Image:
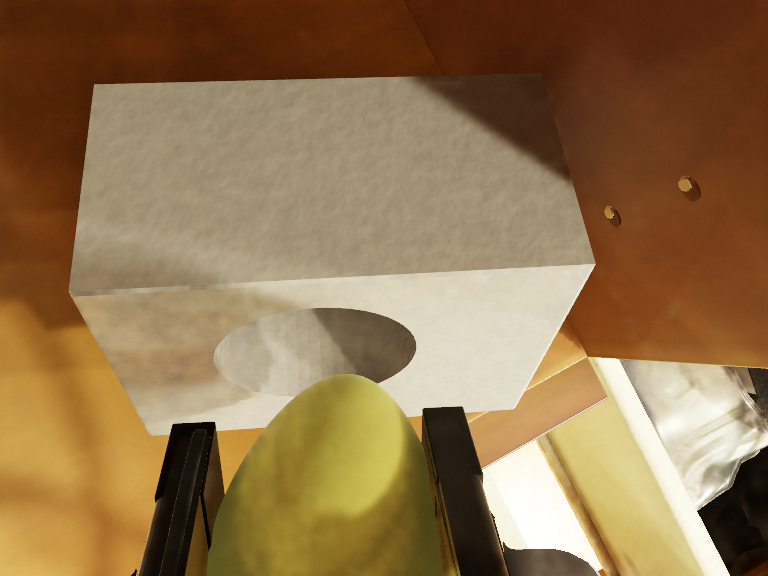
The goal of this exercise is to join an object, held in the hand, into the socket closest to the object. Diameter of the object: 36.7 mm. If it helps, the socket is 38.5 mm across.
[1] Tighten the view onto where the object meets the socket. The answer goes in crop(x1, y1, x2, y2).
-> crop(80, 110, 530, 560)
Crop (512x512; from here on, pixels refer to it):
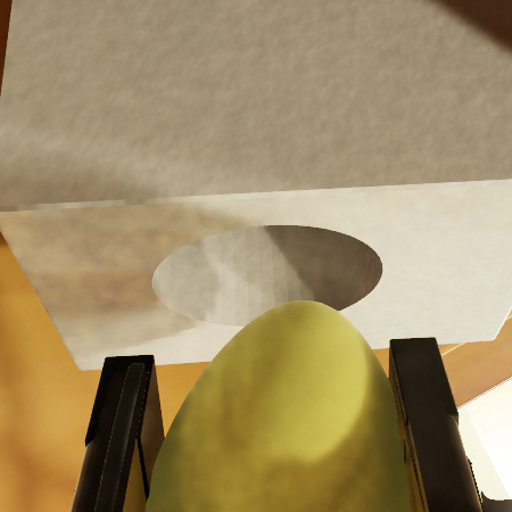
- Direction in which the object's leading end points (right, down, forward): [0.09, -0.82, 0.56]
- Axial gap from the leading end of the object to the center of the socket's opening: 0.0088 m
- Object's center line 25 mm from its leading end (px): [289, 465]
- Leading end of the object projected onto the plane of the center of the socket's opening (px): [305, 256]

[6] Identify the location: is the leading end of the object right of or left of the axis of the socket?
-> Right

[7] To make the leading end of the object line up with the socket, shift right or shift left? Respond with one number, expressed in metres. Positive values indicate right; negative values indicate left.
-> -0.0062
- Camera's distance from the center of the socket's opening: 14.8 cm

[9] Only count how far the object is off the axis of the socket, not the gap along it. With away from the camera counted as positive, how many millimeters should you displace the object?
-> 8.2 mm

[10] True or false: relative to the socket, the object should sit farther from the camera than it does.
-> True

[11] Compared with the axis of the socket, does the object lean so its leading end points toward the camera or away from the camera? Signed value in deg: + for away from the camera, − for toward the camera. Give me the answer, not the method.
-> 3

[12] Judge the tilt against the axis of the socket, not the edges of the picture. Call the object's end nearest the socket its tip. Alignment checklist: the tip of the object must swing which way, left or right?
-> left

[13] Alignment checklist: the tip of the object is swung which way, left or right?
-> right
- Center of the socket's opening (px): [269, 281]
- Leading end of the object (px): [309, 306]
